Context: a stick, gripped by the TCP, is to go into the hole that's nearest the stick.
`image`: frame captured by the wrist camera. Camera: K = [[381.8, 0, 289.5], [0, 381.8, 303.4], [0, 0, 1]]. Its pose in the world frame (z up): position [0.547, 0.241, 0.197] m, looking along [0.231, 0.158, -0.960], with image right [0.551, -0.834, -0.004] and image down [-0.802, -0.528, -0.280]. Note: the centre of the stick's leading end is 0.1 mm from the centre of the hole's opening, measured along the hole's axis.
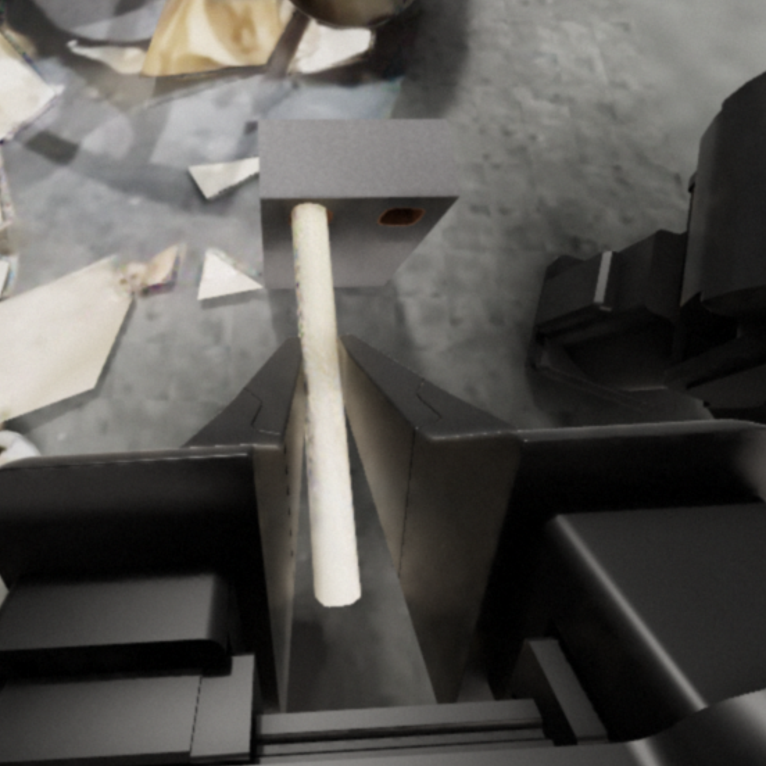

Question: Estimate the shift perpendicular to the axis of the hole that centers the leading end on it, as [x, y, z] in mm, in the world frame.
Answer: [0.6, -0.9, -6.8]
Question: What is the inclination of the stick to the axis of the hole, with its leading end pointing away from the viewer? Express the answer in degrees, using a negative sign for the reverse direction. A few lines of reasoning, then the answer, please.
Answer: If it were straight, the stick would be seen about 60° from end-on
It's seen about 60° from end-on
Its tail end leans 60 - 60 = 0°
Answer: 0
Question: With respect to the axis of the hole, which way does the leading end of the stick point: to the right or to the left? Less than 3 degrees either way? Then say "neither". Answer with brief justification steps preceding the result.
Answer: Leading end at (308, 208)
50 mm back along its center line: (319, 360)
If it were straight, that would be at (317, 359)
The difference has a component of 1.8 px to the right
At about 3.4 px/mm, that's 1.8 / 3.4 = 0.5 mm
Its tail end leans asin(0.5 / 50) = 1° that way, so its leading end points to the left
Answer: neither
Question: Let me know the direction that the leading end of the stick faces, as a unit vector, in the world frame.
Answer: [0.80, 0.60, 0.01]
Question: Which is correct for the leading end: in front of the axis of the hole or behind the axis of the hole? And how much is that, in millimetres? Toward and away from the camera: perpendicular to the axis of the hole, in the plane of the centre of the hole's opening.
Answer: In front, 6.8 mm
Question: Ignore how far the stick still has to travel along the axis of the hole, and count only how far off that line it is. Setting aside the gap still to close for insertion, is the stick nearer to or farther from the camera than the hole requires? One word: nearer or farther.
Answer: nearer
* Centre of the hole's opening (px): (310, 218)
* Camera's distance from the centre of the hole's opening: 13.6 cm
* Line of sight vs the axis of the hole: 61 degrees
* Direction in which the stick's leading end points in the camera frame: [-0.05, -0.96, 0.27]
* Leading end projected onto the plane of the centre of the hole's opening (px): (308, 208)
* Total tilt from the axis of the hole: 1 degree
